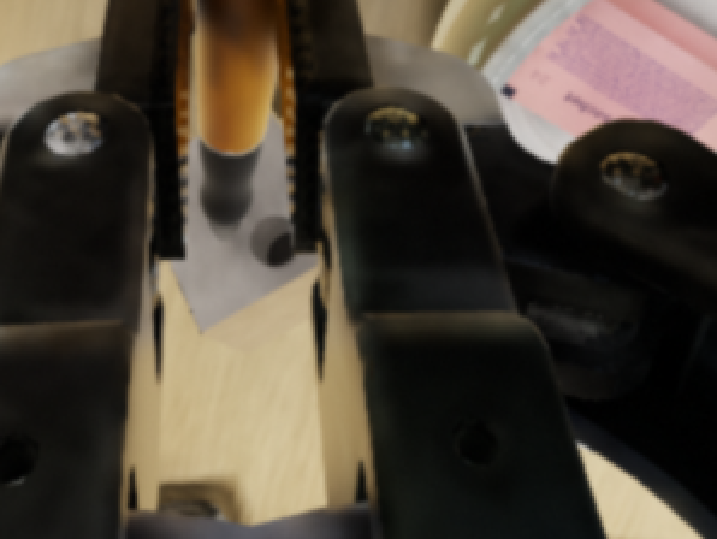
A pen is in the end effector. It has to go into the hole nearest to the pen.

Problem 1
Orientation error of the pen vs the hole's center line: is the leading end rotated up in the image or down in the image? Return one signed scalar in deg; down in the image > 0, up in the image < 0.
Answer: 8.1
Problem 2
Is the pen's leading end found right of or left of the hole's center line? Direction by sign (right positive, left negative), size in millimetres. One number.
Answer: -9.9
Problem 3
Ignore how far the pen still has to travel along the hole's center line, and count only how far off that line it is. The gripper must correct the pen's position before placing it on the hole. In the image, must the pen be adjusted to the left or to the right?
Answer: To the right
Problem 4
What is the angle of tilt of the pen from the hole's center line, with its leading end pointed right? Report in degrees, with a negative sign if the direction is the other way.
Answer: -15.5
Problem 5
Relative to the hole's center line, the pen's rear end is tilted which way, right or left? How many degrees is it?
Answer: right, 15.5°
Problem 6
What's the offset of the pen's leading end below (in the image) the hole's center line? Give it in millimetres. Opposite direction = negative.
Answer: -0.6
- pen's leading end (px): (223, 235)
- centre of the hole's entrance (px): (274, 240)
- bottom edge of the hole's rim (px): (274, 266)
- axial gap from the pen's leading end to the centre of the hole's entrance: 4.1 mm
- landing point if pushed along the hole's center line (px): (227, 239)
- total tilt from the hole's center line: 17.6°
